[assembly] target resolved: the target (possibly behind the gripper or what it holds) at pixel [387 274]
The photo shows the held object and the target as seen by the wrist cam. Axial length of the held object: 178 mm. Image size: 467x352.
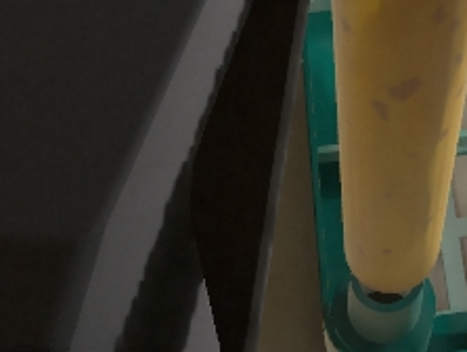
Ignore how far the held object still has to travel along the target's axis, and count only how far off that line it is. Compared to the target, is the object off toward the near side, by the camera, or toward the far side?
Toward the far side, 4.7 mm.
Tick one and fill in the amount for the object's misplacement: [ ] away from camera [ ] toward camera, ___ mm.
Away from camera, 4.7 mm
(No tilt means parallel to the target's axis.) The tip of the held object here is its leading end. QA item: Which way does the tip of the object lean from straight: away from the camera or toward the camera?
The tip leans 2° away from the camera.
